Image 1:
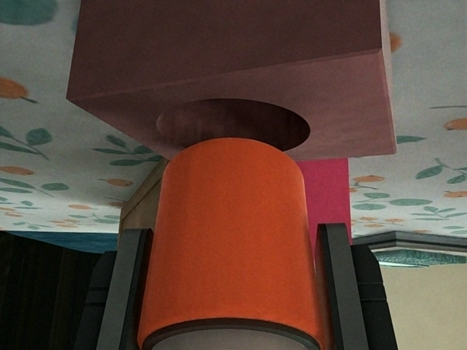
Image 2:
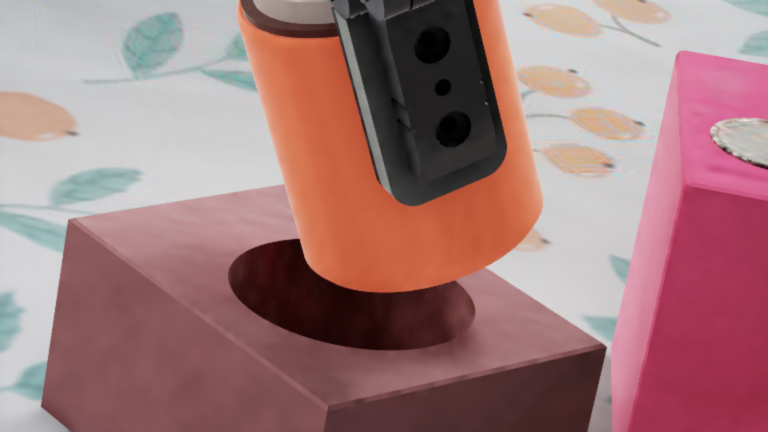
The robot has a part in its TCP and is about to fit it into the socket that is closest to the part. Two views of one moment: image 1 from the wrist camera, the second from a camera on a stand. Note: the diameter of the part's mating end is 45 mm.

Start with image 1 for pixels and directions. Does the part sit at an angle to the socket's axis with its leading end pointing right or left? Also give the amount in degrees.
left, 1 degree
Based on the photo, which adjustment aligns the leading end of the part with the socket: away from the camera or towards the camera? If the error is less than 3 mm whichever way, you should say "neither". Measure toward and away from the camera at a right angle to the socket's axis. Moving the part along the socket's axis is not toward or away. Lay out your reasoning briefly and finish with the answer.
Image 1: leading end at (233, 184), socket at (233, 132)
Image 2: leading end at (424, 227), socket at (352, 292)
Let g be the gap along the axis, d the offset away from image 1's camera, and s the offset to the right in image 1
s ≈ 0.7 mm
In image 1 it looks 16.4 mm out along the axis: 0.93 g + 0.36 d = 16.4
In image 2 it looks 10.7 mm across the axis (right is positive): 0.93 d - 0.36 s = 10.7
Solving: g = 13.1 mm, d = 11.8 mm
So: towards
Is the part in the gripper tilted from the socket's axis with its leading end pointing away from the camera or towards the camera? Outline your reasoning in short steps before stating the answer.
If it were straight, the part would be seen about 76° from end-on
It's seen about 52° from end-on
Its back end leans 76 - 52 = 24° towards the camera, so its leading end points away from the camera
So: away
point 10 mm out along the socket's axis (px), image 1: (232, 164)
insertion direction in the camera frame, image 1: [0.04, -0.96, 0.27]
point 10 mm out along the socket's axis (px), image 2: (361, 242)
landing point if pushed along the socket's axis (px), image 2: (411, 292)
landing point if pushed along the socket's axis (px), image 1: (235, 145)
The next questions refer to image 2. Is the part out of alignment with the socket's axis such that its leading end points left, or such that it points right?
right
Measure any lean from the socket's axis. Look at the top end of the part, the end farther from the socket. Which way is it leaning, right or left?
Left
